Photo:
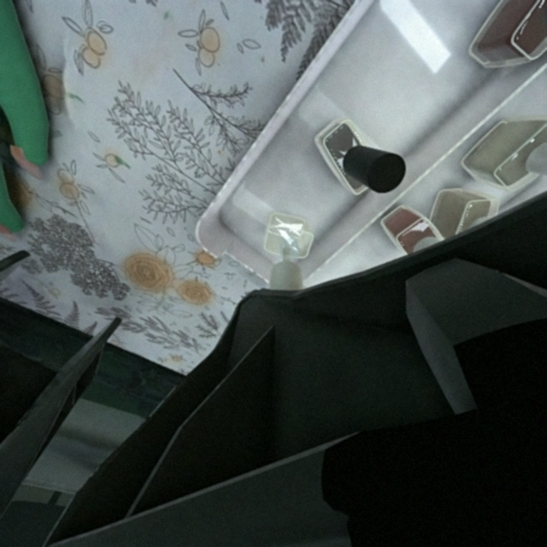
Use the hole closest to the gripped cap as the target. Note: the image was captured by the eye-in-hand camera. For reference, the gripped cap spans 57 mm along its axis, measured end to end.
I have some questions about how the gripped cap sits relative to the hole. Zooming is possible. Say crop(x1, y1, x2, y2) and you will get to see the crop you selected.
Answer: crop(230, 190, 330, 290)
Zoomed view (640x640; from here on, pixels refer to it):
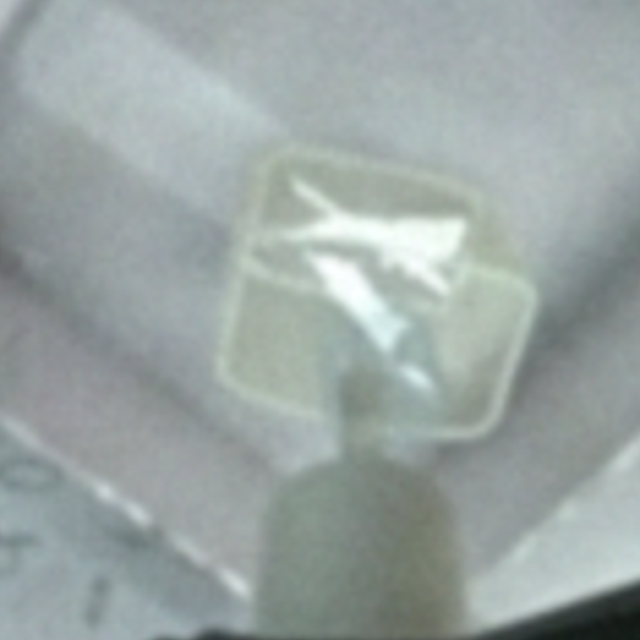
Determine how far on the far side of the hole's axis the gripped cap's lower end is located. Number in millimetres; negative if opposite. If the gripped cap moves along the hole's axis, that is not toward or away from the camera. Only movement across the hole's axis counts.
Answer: -5.9
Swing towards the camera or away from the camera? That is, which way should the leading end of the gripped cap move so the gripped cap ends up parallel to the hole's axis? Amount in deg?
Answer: 1° away
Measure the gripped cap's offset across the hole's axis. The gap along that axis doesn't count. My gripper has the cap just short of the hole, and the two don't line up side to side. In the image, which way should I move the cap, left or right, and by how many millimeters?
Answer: Right, 1.5 mm
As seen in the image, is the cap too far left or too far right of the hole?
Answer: Too far left
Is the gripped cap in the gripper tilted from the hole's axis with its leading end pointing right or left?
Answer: Right
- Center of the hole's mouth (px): [384, 413]
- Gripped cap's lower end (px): [363, 372]
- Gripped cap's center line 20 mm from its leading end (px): [361, 492]
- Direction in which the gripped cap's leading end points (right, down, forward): [0.06, -0.56, 0.83]
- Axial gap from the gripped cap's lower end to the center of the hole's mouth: 3.0 mm
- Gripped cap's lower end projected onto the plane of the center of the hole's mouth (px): [362, 357]
